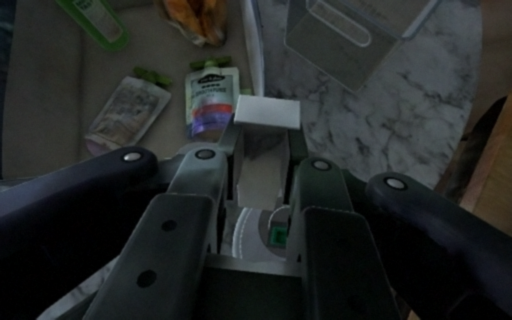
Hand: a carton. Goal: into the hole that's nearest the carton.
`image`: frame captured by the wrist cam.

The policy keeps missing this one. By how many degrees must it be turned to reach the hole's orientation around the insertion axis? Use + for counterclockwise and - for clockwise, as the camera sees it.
-5°

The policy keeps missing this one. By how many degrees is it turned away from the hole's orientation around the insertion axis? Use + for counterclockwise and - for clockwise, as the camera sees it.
5°

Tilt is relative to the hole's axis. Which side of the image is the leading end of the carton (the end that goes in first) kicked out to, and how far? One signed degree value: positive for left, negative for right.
19°

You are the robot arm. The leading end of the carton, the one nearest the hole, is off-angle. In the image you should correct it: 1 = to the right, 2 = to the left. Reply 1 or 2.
1
